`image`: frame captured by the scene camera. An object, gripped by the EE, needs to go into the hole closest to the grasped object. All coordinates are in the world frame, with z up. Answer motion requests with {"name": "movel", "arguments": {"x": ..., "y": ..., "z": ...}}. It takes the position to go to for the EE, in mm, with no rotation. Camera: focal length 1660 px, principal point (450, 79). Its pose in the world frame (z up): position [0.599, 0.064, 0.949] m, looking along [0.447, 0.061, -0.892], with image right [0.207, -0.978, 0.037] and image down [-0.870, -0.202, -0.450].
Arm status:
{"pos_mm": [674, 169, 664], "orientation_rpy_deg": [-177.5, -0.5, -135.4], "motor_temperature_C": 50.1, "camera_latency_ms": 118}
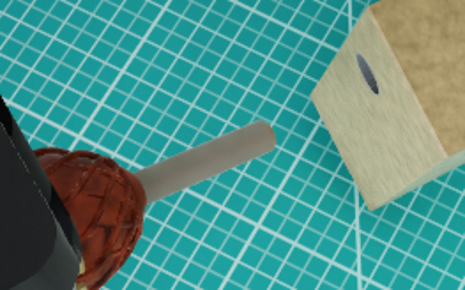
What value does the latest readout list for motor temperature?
50.1 C
